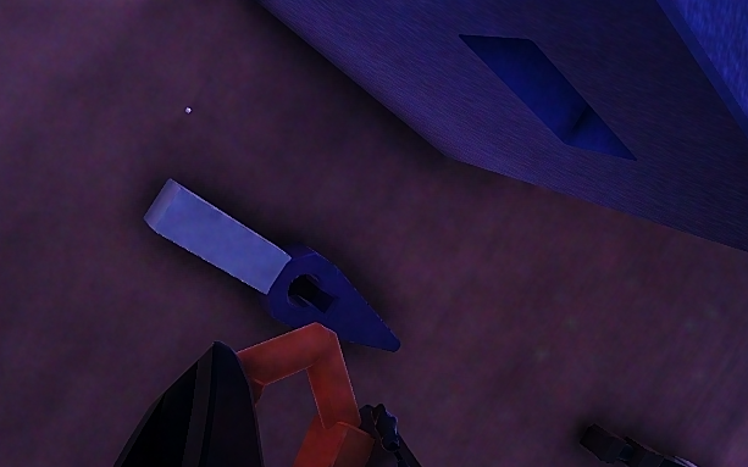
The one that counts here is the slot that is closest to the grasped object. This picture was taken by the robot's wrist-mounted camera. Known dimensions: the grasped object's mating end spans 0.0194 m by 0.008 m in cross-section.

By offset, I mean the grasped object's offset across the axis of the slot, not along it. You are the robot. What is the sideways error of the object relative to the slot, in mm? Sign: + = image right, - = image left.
-8.1 mm
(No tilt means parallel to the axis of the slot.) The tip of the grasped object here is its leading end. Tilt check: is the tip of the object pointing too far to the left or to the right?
left
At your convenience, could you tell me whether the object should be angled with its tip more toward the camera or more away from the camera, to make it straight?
Toward
